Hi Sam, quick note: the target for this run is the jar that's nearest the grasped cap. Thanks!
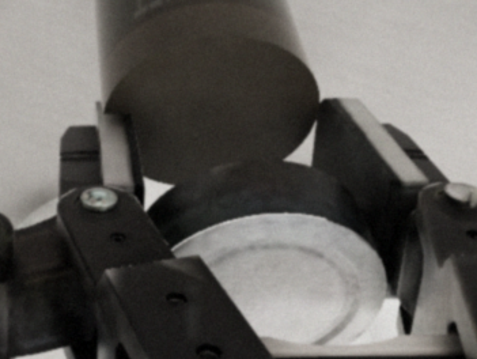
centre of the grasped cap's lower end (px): [246, 245]
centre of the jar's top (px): [210, 118]
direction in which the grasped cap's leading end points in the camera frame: [-0.04, -0.60, 0.80]
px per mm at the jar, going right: 5.4
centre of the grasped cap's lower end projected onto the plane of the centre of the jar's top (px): [225, 149]
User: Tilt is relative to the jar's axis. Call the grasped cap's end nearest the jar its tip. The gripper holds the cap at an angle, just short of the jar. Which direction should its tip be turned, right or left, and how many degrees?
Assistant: Right, 2 degrees
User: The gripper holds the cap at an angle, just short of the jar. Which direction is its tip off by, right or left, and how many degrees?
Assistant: Left, 2 degrees
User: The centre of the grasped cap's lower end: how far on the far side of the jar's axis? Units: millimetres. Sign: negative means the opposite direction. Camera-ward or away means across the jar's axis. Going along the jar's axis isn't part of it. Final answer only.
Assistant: 9.7
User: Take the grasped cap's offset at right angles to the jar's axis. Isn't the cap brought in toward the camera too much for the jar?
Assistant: No
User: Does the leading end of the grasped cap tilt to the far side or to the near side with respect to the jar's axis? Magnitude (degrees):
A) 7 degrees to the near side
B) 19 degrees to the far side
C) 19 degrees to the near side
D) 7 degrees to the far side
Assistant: D
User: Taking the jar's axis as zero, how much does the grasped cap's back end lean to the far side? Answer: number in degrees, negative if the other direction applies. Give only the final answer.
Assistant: -7
